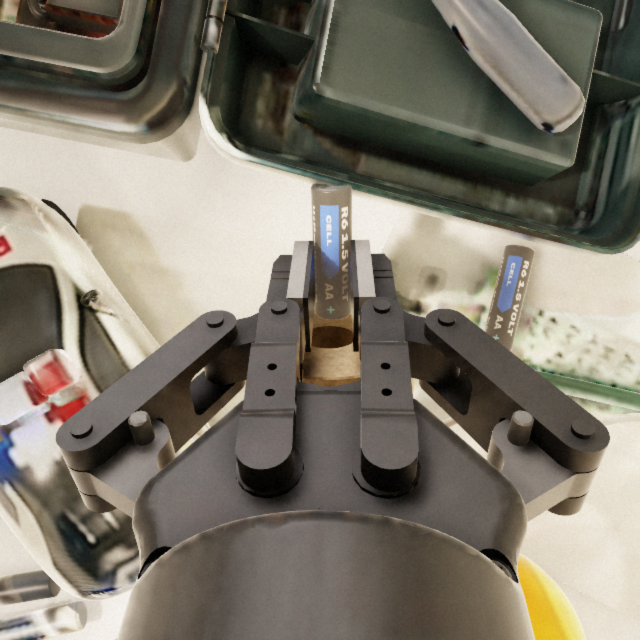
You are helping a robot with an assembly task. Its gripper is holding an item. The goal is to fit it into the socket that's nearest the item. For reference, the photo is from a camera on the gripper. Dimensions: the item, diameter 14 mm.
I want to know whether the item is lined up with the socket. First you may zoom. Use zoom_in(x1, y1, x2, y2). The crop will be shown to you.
zoom_in(240, 150, 480, 390)
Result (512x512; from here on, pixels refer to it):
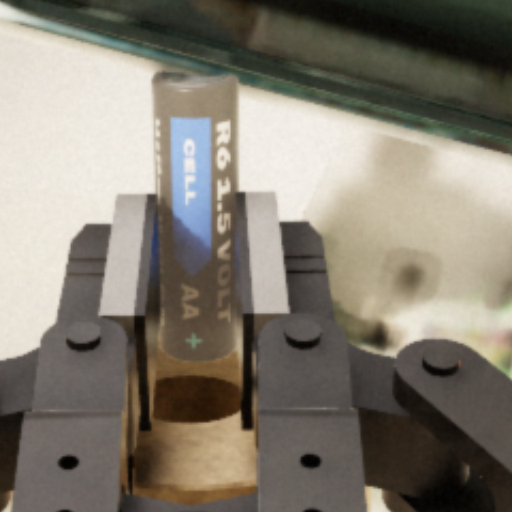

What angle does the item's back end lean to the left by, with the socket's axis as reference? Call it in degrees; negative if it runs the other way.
+0.5

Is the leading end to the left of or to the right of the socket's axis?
Right

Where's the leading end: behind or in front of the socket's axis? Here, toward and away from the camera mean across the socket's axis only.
Behind

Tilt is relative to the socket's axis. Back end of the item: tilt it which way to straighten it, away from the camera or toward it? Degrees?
Away from the camera, 3.8°
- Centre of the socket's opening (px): (189, 398)
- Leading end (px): (199, 351)
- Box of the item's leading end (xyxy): [159, 334, 238, 369]
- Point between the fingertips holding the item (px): (197, 262)
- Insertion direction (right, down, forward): [0.01, 0.92, 0.39]
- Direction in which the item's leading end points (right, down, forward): [0.02, 0.89, 0.45]
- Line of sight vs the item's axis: 63.8 degrees
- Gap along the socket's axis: 6 mm
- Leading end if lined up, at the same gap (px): (189, 369)
